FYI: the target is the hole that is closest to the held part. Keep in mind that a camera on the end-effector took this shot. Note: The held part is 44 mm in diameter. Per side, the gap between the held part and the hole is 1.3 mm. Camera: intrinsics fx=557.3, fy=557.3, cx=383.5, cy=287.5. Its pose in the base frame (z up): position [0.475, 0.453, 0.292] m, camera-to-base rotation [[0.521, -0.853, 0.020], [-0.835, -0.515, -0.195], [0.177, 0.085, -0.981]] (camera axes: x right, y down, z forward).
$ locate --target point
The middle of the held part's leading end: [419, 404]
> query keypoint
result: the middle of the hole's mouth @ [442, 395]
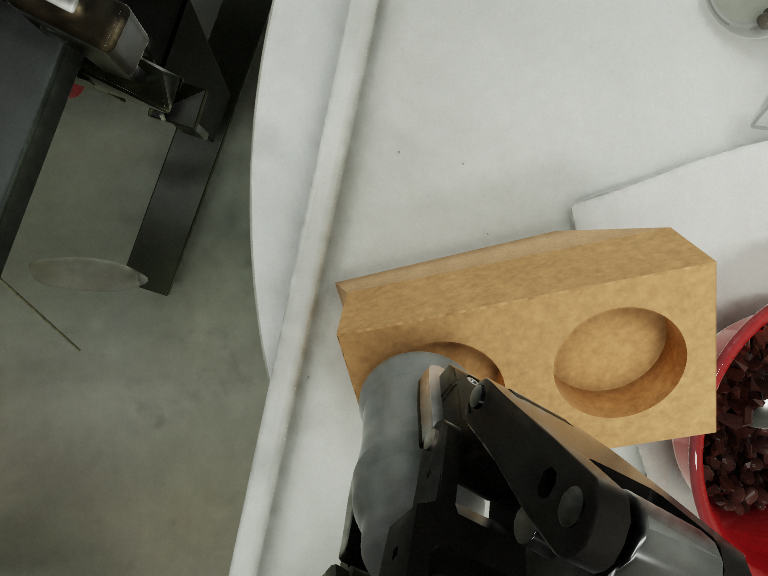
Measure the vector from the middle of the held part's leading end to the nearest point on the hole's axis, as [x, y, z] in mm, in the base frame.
[3.5, -8.0, 1.5]

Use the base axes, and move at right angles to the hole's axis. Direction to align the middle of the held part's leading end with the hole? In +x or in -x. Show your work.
Move right ≈ 8.7 mm, along [0.57, -0.79, 0.24]
Move away from the camera ≈ 1.9 mm, along [-0.72, -0.62, -0.31]
x: 8.7 × 0.57 + 1.9 × -0.72 = 3.6 mm
Final answer: +x

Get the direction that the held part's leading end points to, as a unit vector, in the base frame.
[0.36, -0.06, -0.93]

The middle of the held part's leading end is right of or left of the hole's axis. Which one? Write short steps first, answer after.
Leading end at [419, 404], hole at [442, 395]
Gap along the axis ≈ 7.5 mm
Pushed straight in, it lands at [419, 392]
Its miss has a component of 23.1 px left
Scale that way ≈ 2.68 px/mm
Offset = 23.1 / 2.68 = 8.6 mm
Final answer: Left

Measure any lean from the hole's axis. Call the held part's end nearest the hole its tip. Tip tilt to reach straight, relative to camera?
4° toward the camera.

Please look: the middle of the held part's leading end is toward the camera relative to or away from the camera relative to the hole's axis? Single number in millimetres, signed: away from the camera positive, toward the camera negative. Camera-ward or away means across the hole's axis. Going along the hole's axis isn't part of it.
-1.9

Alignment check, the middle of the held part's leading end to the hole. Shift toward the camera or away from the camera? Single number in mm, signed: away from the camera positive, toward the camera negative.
+1.9

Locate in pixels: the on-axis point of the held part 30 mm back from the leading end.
[418, 457]

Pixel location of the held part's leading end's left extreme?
[359, 406]

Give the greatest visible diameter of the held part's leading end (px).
122 px

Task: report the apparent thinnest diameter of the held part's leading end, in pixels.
104 px

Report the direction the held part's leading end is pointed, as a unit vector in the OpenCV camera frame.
[0.07, -0.36, 0.93]

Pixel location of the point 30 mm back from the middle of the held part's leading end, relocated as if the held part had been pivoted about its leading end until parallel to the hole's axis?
[421, 462]

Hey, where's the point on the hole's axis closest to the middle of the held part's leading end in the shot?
[443, 407]

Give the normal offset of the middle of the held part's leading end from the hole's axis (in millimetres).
8.9 mm
